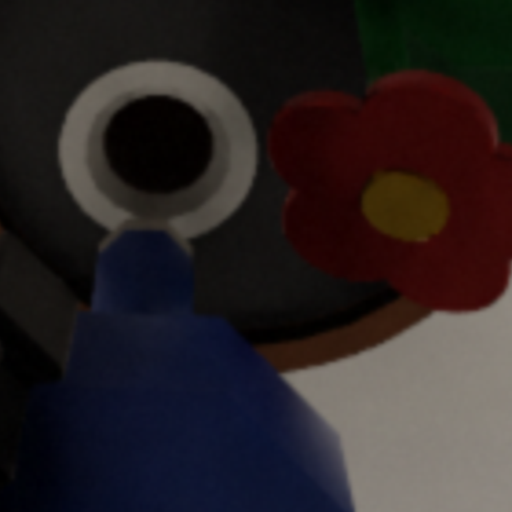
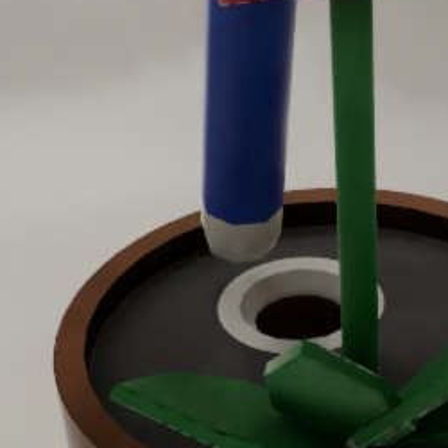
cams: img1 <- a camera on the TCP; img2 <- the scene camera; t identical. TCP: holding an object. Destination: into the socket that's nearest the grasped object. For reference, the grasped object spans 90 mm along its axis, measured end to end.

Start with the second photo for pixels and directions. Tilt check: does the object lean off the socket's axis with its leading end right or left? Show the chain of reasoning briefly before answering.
Leading end at (240, 243)
30 mm back along its center line: (248, 45)
If it were straight, that would be at (222, 34)
The difference has a component of 26.1 px right
At about 8.35 px/mm, that's 26.1 / 8.35 = 3.1 mm
Its back end leans asin(3.1 / 30) = 6° that way, so its leading end points left
So: left
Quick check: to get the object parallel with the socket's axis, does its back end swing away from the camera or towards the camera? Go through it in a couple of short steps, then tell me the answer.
If it were straight, the object would be seen about 57° from end-on
It's seen about 52° from end-on
Its back end leans 57 - 52 = 5° towards the camera, so its leading end points away from the camera
So: away
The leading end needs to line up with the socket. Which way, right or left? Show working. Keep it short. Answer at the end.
Leading end at (240, 243), socket at (300, 303)
Gap along the axis ≈ 6.2 mm
Pushed straight in, it lands at (243, 281)
Its miss has a component of 55.3 px left
Scale that way ≈ 7.47 px/mm
Offset = 55.3 / 7.47 = 7.4 mm
So: right
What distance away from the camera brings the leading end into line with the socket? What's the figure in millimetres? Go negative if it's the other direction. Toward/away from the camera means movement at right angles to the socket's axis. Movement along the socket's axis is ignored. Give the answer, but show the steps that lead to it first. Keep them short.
The second photo: leading end at (240, 243), socket at (300, 303)
The first photo: leading end at (145, 254), socket at (157, 153)
Let g be the gap along the axis, d the offset away from the second photo's camera, and s the offset to the right in the second photo
s ≈ -7.4 mm
In the second photo it looks 8.5 mm out along the axis: 0.82 g + 0.58 d + 0.01 s = 8.5
In the first photo it looks -0.3 mm across the axis (right is positive): -0.79 d - 0.62 s = -0.3
Solving: g = 6.1 mm, d = 6.2 mm
So: -6.2
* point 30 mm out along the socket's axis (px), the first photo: (147, 271)
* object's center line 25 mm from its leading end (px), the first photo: (141, 330)
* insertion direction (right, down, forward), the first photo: [0.15, -0.36, 0.92]
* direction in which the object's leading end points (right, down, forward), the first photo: [0.13, -0.23, 0.97]
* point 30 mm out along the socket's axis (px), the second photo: (288, 99)
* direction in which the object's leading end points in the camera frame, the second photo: [-0.01, 0.72, 0.69]
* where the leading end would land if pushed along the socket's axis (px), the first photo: (147, 231)
